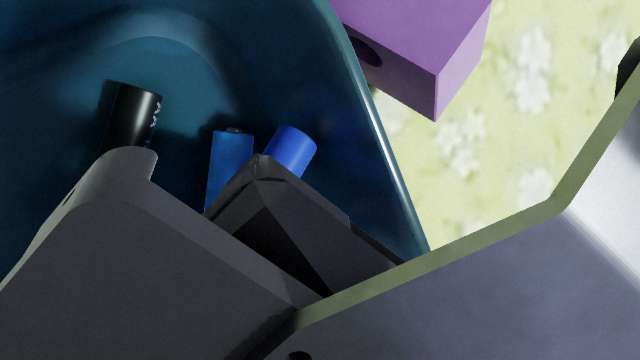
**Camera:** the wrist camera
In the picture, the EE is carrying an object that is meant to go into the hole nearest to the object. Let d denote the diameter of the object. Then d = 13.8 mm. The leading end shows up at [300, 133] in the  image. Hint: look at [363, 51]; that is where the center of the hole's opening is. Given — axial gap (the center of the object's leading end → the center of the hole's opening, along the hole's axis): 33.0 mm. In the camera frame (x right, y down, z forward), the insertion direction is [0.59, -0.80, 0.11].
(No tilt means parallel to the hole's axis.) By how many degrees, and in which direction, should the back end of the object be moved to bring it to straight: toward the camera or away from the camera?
11°, away from the camera
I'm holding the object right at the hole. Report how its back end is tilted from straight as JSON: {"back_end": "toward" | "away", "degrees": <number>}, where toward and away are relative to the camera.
{"back_end": "toward", "degrees": 11}
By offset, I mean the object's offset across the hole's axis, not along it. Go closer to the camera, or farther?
Closer.
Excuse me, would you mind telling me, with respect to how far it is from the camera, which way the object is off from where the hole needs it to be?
Too far from the camera
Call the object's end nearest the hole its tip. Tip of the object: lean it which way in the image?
Right
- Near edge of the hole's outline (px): [368, 45]
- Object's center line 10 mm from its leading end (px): [284, 159]
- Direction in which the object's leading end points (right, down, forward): [0.48, -0.82, 0.30]
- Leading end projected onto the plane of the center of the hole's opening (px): [361, 53]
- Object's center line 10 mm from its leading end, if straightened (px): [282, 159]
